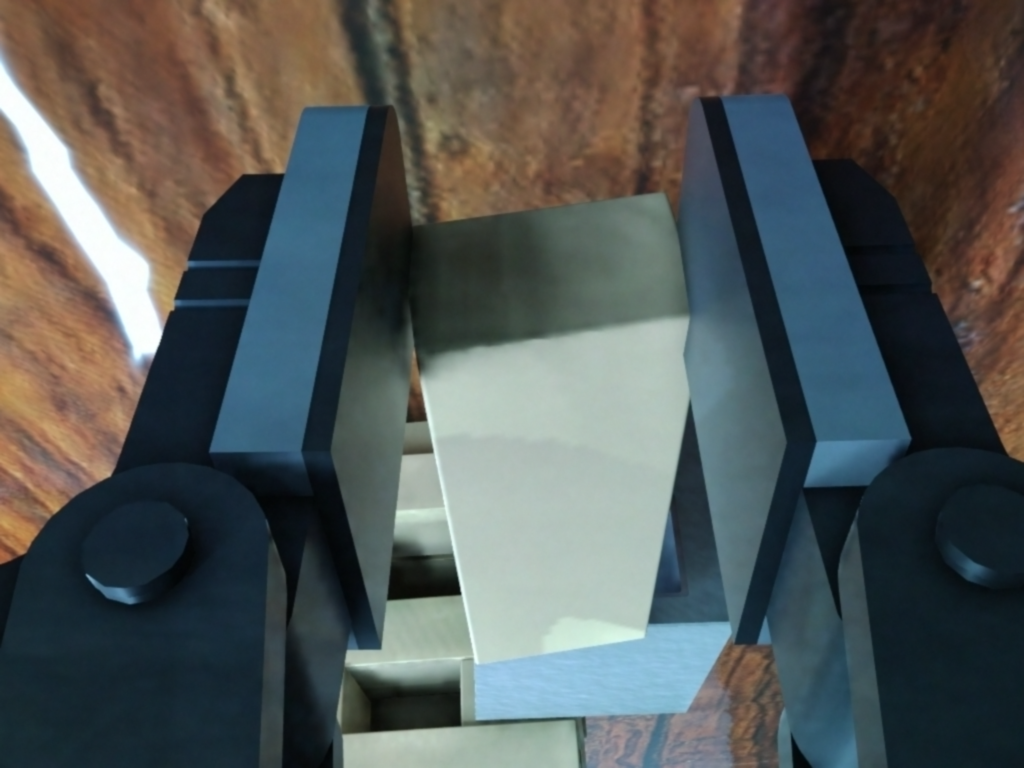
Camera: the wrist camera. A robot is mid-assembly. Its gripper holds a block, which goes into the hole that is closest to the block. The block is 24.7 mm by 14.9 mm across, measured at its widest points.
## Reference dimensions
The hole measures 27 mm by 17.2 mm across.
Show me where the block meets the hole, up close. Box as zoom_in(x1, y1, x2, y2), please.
zoom_in(290, 138, 920, 768)
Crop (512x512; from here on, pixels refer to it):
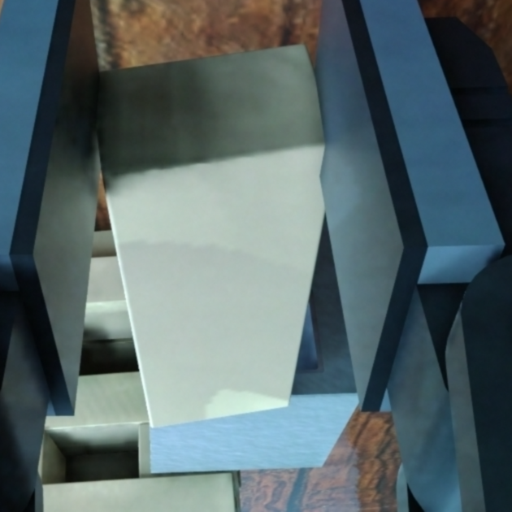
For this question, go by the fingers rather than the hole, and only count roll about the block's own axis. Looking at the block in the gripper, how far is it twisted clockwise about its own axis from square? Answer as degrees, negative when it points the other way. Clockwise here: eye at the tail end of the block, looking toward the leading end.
-8
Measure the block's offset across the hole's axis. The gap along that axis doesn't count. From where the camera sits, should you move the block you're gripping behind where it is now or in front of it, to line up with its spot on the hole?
Behind
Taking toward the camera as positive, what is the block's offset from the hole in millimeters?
15.6 mm
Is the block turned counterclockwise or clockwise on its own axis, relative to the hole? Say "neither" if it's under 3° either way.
Counterclockwise
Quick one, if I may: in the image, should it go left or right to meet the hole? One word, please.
right
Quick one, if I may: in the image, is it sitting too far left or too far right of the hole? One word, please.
left
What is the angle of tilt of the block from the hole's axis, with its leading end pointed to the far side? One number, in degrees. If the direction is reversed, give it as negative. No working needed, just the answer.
0
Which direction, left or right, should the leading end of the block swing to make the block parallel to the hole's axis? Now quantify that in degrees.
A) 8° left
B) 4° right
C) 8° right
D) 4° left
D
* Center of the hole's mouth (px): [246, 331]
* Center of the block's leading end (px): [213, 378]
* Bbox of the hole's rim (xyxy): [177, 291, 318, 373]
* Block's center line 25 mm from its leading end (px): [212, 315]
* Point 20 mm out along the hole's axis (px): [256, 284]
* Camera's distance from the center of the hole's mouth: 16.9 cm
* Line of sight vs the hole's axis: 25°
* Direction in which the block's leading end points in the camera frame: [0.04, 0.57, 0.82]
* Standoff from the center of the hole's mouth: 10.8 mm
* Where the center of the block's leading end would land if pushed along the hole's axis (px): [210, 399]
